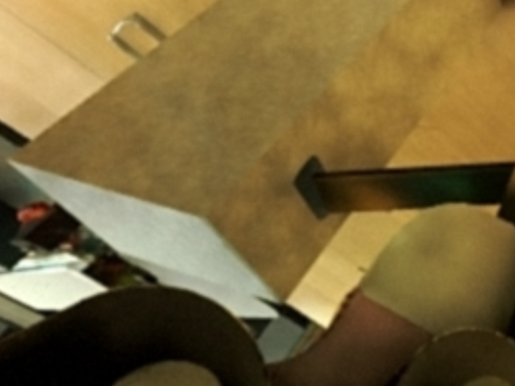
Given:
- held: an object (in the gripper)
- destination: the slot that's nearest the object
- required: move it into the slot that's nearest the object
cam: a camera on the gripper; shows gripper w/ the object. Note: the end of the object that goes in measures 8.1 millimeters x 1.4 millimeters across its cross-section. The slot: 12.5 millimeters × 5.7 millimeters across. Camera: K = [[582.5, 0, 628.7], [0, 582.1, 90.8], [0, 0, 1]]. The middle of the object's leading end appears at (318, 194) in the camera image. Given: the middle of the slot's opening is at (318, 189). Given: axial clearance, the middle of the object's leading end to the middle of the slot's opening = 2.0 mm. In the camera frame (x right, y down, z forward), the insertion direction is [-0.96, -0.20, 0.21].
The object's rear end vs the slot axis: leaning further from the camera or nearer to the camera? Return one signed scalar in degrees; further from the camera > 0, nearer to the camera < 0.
6
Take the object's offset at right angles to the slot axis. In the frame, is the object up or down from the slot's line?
It's down from the line in the frame.
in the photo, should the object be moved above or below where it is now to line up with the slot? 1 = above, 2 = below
1
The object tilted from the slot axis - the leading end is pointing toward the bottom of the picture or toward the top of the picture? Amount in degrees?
down, 17°
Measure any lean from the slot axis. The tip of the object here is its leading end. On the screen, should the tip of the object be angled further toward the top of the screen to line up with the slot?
Yes
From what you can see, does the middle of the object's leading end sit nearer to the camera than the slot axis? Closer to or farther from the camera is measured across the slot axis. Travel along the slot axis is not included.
yes
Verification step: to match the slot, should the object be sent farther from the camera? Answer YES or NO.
YES
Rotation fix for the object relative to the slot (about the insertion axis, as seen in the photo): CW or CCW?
CCW
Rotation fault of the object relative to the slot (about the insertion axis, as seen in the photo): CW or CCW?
CW
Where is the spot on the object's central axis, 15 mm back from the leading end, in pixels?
(413, 189)
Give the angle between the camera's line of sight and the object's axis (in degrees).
61°
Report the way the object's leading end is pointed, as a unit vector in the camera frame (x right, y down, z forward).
[-1.00, 0.05, 0.02]
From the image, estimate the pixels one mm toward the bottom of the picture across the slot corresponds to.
6.6
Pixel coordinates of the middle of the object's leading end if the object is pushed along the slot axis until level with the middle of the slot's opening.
(307, 191)
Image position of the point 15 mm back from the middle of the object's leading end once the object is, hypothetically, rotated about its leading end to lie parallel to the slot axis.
(402, 217)
